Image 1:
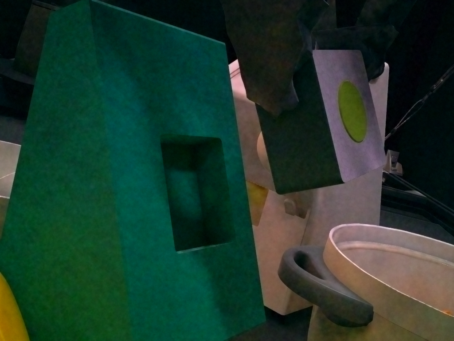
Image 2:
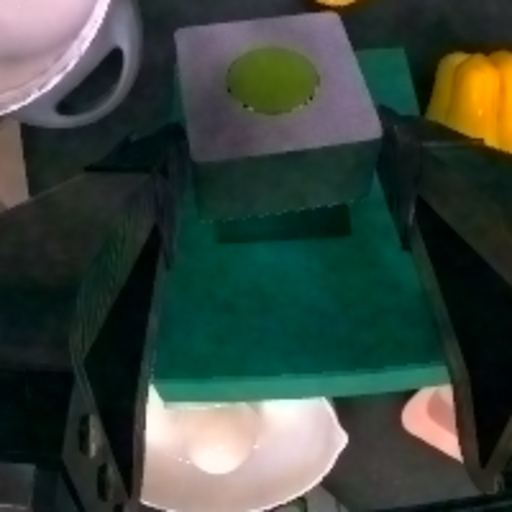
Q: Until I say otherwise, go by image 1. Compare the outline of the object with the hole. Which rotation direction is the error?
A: Counterclockwise
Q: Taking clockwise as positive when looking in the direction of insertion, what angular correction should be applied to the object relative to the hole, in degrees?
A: 8°
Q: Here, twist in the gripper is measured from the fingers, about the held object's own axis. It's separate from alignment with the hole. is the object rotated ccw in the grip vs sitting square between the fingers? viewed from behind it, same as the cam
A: yes
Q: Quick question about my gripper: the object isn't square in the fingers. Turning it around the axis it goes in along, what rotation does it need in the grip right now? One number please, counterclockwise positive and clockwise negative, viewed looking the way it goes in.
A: -7°
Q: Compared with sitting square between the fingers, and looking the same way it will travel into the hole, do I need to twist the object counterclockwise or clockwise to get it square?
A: clockwise
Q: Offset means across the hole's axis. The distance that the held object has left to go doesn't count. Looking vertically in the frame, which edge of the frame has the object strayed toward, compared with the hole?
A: The top edge
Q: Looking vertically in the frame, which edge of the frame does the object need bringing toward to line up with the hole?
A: The bottom edge
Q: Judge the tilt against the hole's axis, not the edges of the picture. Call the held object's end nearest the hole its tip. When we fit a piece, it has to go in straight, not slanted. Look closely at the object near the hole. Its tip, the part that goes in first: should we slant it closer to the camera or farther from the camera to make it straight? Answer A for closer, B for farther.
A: A
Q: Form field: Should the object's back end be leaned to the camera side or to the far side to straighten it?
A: The back end should be leaned 4° to the far side.
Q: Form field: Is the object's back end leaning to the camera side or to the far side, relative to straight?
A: The back end leans 4° to the camera side.
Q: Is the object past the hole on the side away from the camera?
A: Yes
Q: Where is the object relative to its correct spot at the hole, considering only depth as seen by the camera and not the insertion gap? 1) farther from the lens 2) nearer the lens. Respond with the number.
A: 1
